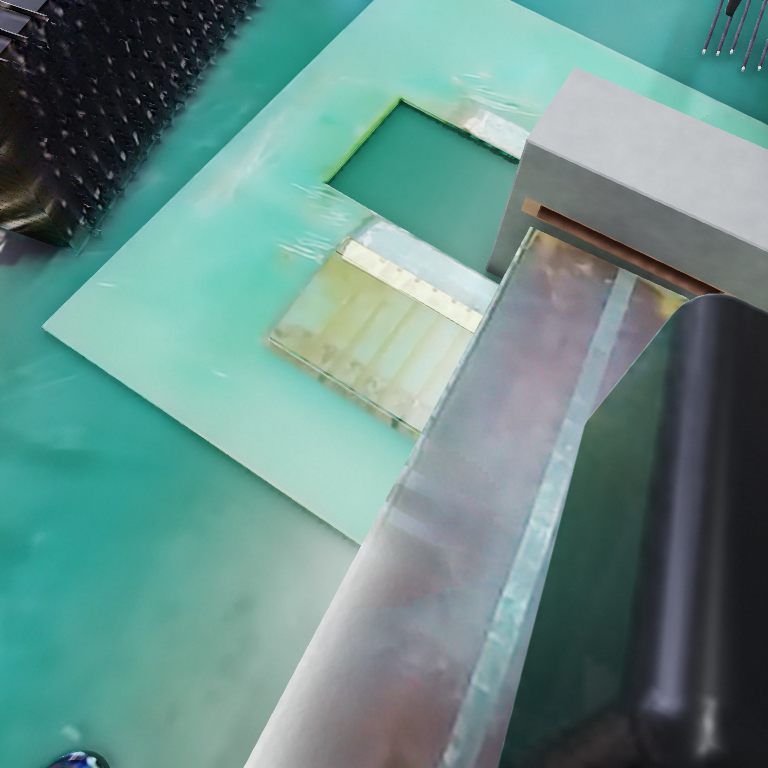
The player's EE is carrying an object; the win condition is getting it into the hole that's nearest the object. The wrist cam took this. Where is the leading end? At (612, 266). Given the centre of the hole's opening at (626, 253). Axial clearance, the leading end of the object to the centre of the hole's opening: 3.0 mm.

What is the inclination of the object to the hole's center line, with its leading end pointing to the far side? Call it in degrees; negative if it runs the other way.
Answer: 11
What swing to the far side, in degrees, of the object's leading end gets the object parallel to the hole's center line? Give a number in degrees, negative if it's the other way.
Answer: -11
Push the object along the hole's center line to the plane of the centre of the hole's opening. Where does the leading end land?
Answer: (615, 260)
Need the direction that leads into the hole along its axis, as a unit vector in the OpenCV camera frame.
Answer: [0.51, -0.78, 0.37]
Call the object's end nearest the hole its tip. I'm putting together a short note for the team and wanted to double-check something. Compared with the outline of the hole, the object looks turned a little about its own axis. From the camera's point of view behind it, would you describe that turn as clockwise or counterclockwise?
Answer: Clockwise
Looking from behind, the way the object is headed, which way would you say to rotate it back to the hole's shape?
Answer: Counterclockwise.
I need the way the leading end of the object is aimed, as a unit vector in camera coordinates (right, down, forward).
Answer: [0.43, -0.71, 0.55]
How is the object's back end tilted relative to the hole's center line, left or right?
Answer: right
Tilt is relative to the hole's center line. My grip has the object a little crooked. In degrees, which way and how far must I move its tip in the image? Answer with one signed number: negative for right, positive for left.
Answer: -5°
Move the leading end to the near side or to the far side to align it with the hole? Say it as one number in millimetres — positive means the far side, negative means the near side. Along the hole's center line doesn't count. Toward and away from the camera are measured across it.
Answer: -6
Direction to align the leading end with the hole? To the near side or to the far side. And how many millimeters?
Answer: 6 mm to the near side
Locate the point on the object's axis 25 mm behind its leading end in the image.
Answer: (596, 308)
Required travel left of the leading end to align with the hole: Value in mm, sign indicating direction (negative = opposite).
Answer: -2
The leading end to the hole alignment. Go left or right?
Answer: right
